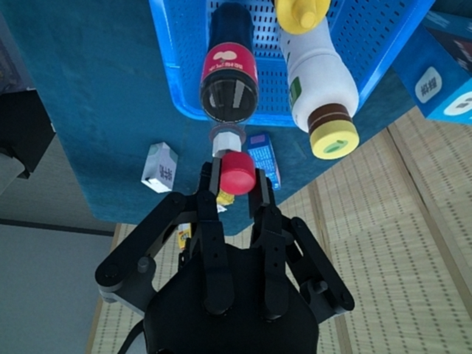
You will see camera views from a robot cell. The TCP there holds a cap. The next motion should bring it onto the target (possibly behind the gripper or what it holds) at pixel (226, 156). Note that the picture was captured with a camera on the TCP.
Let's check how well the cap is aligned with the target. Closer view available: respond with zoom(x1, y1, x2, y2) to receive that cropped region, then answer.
zoom(180, 130, 280, 230)
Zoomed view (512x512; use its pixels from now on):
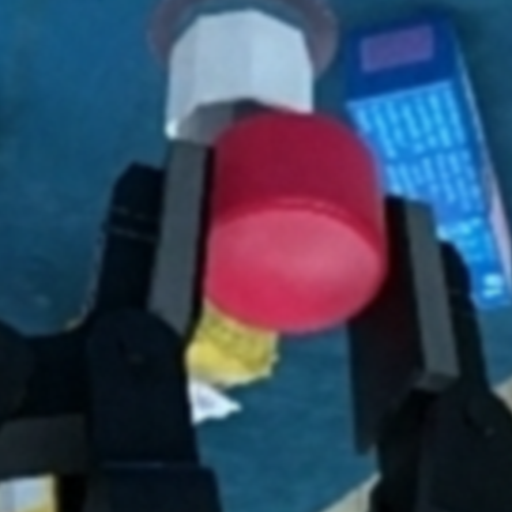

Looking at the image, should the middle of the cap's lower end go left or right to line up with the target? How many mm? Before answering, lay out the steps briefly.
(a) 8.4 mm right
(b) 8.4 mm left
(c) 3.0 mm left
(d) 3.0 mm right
Leading end at [288, 183], target at [239, 137]
Gap along the axis ≈ 9.8 mm
Pushed straight on, it lands at [289, 135]
Its miss has a component of 49.7 px right
Scale that way ≈ 5.92 px/mm
Offset = 49.7 / 5.92 = 8.4 mm
So: b

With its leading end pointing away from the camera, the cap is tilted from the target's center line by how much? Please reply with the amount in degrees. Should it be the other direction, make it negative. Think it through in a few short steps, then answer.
If it were straight, the cap would be seen about 56° from end-on
It's seen about 42° from end-on
Its back end leans 56 - 42 = 14° toward the camera, so its leading end points away from the camera
So: 14
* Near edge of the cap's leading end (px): [291, 111]
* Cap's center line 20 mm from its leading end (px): [288, 272]
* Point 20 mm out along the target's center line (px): [235, 238]
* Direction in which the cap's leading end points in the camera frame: [0.00, -0.70, 0.71]
